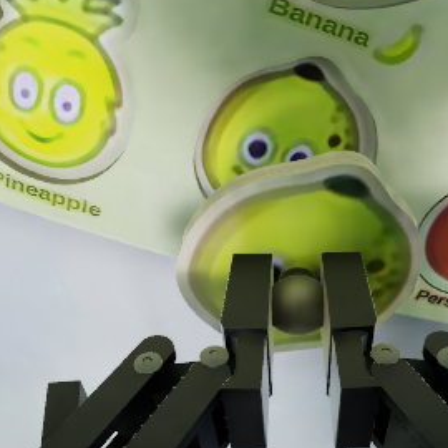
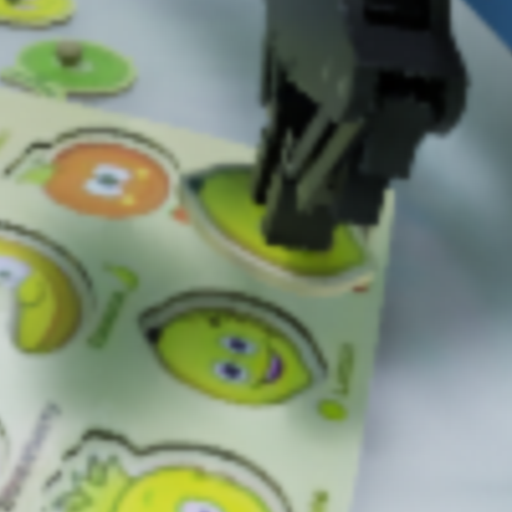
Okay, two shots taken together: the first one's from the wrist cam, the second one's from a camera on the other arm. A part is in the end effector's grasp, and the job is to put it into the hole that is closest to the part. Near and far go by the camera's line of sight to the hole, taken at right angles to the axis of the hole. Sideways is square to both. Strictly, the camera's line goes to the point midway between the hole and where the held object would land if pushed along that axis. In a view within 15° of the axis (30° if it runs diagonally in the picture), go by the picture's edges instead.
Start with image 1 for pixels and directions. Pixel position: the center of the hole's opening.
(287, 159)
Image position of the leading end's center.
(298, 264)
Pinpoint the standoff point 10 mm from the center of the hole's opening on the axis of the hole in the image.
(289, 176)
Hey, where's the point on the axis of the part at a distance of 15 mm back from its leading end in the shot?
(300, 323)
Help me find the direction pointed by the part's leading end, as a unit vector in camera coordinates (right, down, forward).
[-0.01, -0.58, 0.81]
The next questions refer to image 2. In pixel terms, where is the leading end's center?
(275, 230)
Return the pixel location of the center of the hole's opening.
(234, 343)
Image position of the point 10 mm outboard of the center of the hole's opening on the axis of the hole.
(241, 318)
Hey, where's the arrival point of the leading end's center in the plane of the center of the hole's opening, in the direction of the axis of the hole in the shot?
(245, 344)
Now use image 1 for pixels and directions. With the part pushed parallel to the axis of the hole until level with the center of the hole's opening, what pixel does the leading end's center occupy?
(287, 170)
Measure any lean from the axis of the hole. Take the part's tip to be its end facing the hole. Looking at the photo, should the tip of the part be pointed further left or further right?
It should be pointed further left.
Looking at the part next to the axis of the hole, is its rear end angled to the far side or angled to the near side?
far side
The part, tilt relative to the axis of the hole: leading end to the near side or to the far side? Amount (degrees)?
near side, 9 degrees
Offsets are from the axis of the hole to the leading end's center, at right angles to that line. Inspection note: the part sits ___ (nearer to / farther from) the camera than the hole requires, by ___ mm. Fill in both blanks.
Farther from, 3.2 mm
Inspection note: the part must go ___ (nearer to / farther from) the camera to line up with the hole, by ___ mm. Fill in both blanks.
Nearer to, 3.2 mm
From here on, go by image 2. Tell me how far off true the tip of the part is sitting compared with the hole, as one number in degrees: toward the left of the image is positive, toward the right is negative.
10°
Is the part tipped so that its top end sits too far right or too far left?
right
